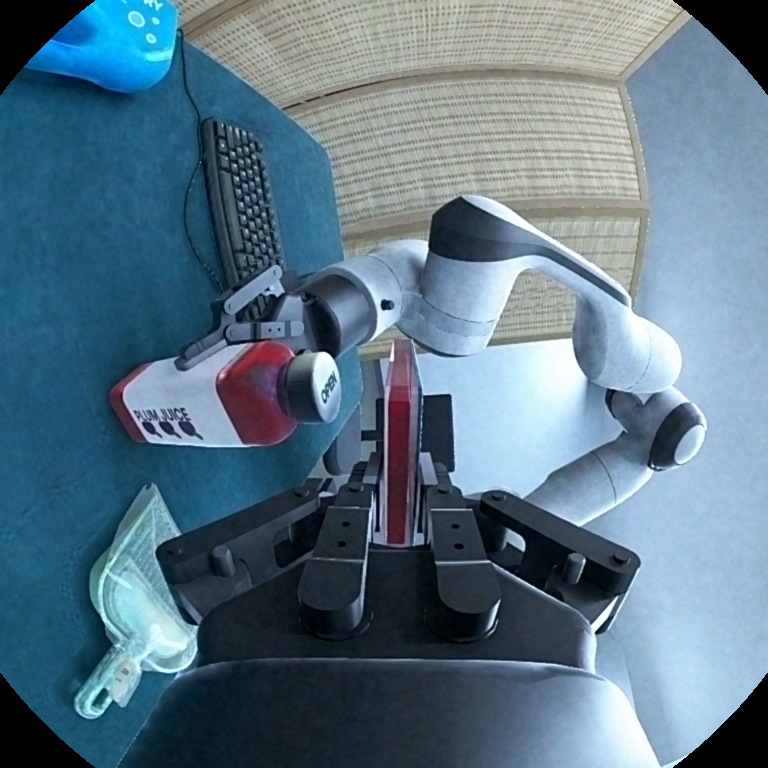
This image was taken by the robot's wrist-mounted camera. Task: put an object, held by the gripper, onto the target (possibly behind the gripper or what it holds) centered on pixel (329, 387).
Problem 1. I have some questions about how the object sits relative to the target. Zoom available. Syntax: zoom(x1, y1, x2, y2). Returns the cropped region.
zoom(210, 300, 510, 600)
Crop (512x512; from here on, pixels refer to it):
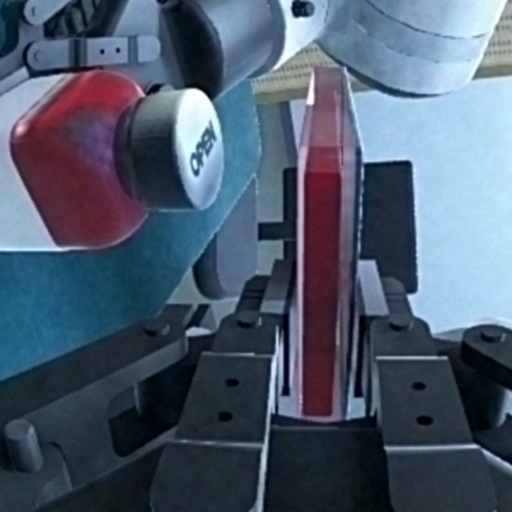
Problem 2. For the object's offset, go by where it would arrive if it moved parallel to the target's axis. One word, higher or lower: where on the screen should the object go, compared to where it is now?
higher
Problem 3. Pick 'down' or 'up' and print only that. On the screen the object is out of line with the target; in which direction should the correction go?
up
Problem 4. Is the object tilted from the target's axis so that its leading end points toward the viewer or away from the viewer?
toward
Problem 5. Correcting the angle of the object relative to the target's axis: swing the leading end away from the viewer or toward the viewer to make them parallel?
away
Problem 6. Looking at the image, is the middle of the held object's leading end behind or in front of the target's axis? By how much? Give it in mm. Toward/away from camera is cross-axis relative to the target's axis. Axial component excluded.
behind, 4 mm
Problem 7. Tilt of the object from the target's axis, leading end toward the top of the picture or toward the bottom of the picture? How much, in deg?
up, 4.4 degrees
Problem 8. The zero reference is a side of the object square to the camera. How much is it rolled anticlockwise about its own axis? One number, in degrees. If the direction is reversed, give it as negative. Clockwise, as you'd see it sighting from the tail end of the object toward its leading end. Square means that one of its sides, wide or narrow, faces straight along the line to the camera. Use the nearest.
+23.1
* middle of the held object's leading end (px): (307, 218)
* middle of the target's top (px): (203, 149)
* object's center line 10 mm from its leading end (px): (336, 219)
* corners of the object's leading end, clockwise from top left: (313, 65), (311, 248), (296, 448), (297, 148)
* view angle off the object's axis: 88.3 degrees
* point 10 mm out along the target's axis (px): (230, 147)
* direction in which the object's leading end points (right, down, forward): [-1.00, -0.02, 0.05]
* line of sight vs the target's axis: 67.7 degrees
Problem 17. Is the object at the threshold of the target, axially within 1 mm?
no
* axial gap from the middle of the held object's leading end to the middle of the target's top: 35 mm
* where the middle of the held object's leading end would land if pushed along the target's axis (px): (211, 221)
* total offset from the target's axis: 26 mm
